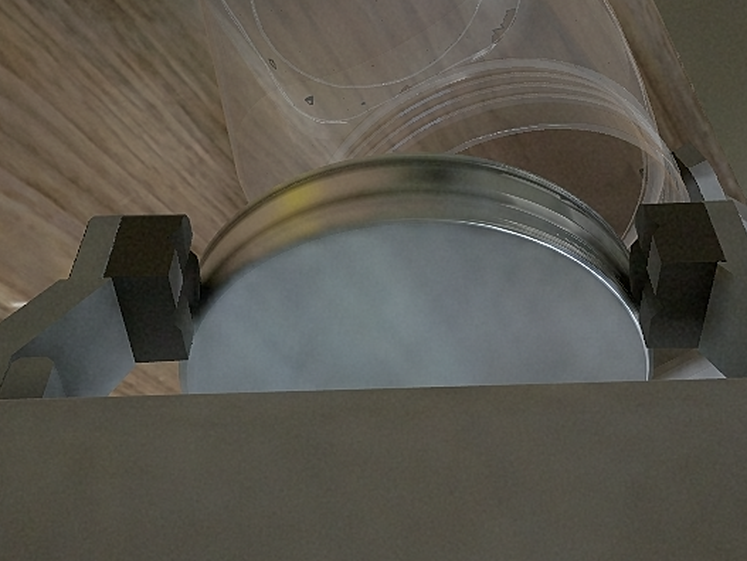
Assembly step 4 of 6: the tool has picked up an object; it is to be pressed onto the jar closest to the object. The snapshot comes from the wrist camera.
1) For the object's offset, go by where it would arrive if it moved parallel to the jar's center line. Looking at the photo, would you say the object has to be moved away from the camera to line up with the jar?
Yes
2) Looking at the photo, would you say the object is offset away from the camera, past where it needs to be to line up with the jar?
No
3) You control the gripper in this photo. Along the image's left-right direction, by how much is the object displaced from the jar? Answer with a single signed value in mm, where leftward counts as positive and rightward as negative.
+21 mm
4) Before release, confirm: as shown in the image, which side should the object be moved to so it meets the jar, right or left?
Right
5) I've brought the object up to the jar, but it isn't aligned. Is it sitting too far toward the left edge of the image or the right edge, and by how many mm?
The left edge, 21 mm
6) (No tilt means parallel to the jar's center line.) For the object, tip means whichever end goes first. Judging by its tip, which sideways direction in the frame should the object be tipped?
Left
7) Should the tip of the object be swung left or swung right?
It should be swung left.
